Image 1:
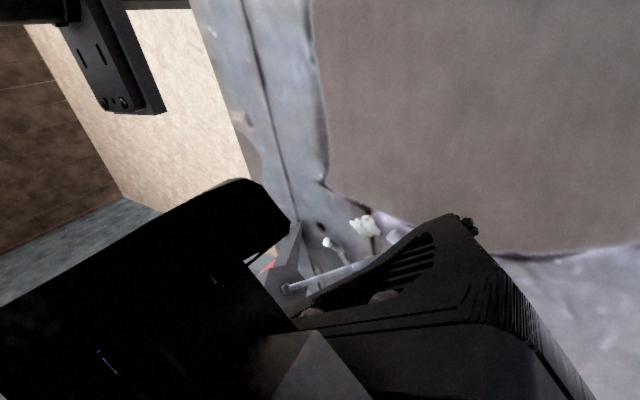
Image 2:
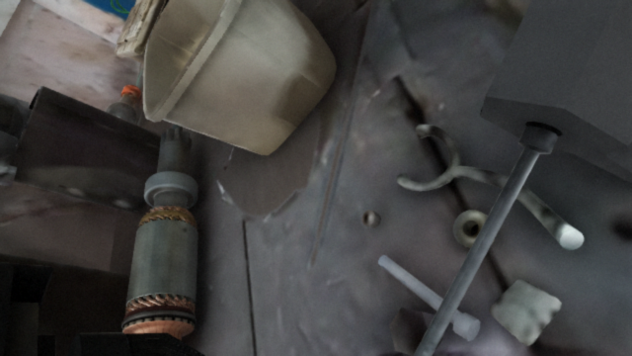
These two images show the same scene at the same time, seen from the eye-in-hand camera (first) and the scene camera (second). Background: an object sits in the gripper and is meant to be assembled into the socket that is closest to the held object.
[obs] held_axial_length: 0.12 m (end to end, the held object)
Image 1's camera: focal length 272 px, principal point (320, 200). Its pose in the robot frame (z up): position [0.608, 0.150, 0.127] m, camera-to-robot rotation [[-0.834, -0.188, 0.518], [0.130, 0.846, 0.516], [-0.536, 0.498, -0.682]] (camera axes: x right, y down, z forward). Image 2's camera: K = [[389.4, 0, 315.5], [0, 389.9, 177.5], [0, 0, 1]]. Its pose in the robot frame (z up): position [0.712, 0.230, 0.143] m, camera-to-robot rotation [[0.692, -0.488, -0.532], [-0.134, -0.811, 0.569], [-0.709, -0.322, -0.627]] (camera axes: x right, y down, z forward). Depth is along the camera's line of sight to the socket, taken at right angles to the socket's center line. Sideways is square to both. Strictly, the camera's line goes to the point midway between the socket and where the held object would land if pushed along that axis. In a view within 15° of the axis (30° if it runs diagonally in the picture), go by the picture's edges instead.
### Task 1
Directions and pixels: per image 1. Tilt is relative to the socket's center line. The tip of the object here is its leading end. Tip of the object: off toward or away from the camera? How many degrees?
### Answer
Toward, 4.3°
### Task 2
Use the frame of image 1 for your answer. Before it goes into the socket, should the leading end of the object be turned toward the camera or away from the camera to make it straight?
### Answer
away
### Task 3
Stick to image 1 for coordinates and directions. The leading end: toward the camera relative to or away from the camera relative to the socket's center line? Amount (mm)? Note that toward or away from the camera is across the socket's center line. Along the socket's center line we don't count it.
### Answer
Toward, 0.6 mm
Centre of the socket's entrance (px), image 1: (286, 289)
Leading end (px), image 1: (286, 289)
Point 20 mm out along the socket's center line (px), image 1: (301, 283)
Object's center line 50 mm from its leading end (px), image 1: (337, 272)
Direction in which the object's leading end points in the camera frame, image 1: [-0.61, 0.40, 0.69]
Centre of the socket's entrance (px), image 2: (543, 129)
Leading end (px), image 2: (541, 131)
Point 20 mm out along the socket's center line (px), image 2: (507, 202)
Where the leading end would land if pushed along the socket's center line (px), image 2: (543, 128)
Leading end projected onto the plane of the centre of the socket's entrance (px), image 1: (285, 289)
